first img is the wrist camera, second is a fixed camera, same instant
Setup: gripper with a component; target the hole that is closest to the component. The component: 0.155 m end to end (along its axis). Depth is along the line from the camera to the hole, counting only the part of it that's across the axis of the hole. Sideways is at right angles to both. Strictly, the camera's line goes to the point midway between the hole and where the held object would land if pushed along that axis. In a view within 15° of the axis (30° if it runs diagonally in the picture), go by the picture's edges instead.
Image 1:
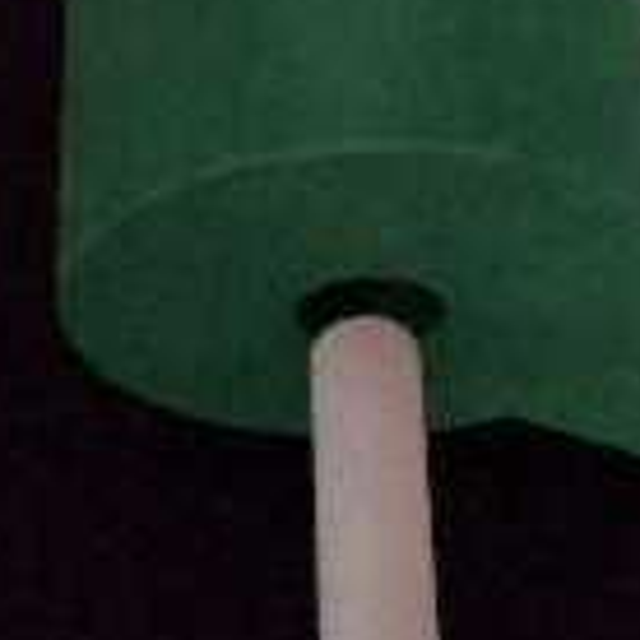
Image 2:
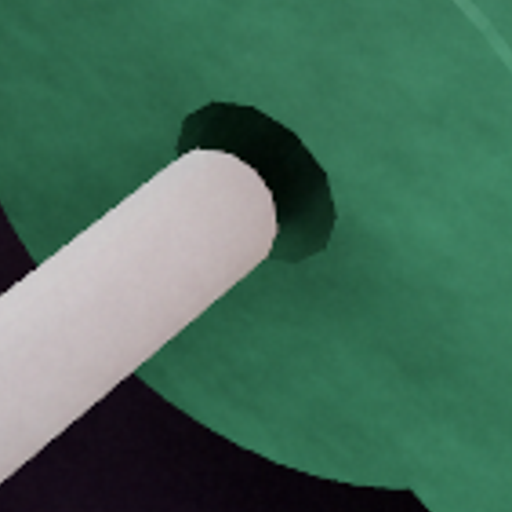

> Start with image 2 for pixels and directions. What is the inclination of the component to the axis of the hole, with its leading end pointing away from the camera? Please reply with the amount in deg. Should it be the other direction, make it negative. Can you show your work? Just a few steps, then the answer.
If it were straight, the component would be seen about 50° from end-on
It's seen about 44° from end-on
Its back end leans 50 - 44 = 6° nearer to the camera, so its leading end points further from the camera
Answer: +6
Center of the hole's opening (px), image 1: (369, 314)
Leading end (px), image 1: (364, 341)
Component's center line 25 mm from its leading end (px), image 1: (378, 625)
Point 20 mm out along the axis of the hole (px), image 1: (379, 547)
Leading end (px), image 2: (229, 201)
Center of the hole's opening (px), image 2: (255, 182)
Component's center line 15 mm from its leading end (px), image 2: (96, 309)
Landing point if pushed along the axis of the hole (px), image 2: (248, 182)
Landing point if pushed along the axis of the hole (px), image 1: (363, 315)
